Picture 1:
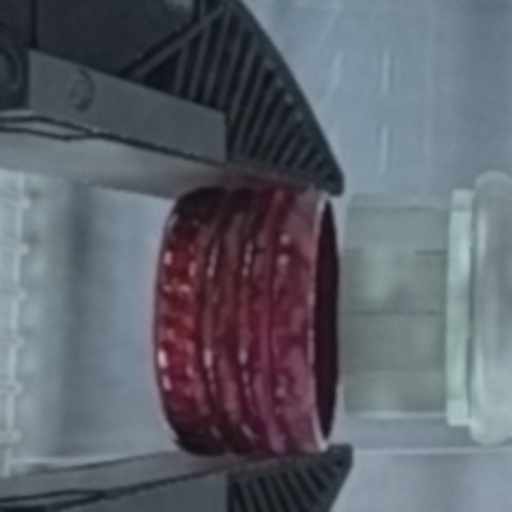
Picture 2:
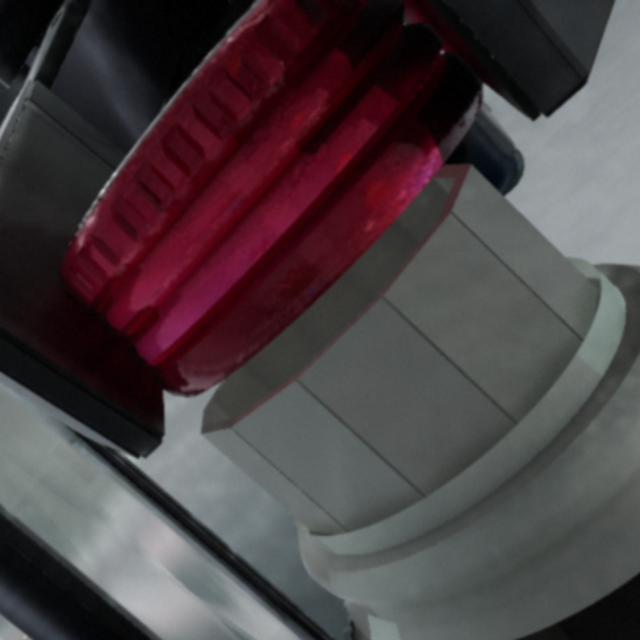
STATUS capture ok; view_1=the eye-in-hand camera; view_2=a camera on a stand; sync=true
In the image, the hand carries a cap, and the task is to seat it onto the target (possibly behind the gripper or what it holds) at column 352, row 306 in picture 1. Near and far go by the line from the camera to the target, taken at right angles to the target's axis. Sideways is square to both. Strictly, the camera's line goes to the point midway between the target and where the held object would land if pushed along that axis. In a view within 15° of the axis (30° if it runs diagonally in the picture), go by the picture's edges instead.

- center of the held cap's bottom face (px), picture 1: (329, 319)
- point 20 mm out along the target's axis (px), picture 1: (204, 305)
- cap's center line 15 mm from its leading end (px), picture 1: (216, 321)
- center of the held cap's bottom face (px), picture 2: (314, 262)
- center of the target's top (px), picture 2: (316, 305)
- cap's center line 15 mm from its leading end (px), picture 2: (206, 155)
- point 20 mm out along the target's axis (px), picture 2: (165, 164)
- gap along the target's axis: 2.6 mm
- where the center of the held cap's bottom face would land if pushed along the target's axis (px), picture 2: (333, 280)
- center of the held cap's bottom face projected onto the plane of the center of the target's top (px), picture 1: (349, 319)
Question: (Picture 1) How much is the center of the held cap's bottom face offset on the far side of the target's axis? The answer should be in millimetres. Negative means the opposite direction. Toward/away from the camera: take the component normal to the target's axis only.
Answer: -3.5
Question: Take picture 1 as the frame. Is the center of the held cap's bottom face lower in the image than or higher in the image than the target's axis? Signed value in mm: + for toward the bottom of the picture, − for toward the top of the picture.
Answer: 2.0
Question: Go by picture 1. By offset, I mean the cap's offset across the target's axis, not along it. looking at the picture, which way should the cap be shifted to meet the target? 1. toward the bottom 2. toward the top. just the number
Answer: 2
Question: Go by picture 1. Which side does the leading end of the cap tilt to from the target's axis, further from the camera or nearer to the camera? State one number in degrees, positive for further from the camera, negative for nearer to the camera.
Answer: 1
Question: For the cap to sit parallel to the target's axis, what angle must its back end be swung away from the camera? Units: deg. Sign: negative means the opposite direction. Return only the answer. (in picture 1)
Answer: 1
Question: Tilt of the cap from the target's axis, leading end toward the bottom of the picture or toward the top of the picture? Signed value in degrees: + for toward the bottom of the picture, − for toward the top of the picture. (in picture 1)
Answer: -1
